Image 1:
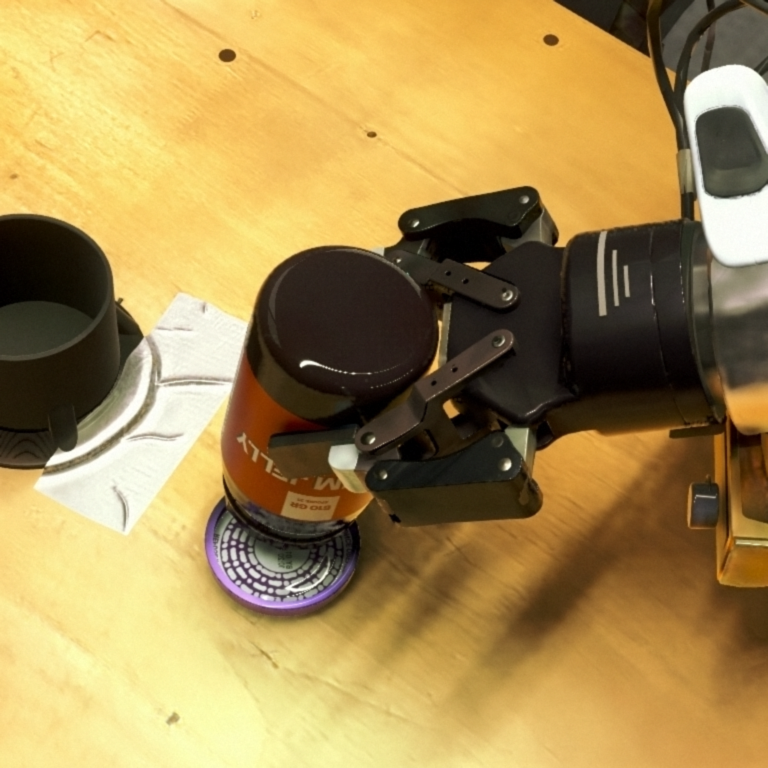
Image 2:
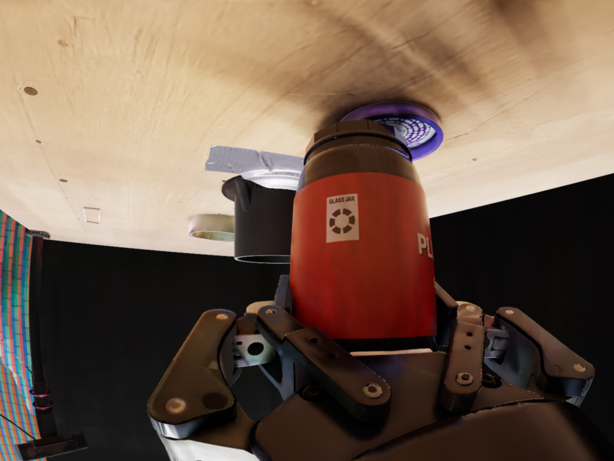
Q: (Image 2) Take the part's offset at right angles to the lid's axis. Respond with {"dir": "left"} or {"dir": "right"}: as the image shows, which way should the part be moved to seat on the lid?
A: {"dir": "right"}
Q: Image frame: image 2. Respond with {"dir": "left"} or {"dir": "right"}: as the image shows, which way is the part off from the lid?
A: {"dir": "left"}
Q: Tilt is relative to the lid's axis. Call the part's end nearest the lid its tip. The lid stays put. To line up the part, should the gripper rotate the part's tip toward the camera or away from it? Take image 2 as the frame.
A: Rotate the tip 8° toward the camera.
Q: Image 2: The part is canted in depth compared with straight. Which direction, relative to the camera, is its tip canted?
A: Away from the camera
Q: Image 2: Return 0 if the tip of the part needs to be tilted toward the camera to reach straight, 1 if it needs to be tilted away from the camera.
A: 0
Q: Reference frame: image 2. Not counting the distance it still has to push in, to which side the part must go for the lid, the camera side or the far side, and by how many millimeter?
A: To the far side, 6 mm.
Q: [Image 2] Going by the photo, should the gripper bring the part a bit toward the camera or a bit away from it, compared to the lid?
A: A bit away from the camera, 6 mm.
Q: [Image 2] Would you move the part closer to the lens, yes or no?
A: No
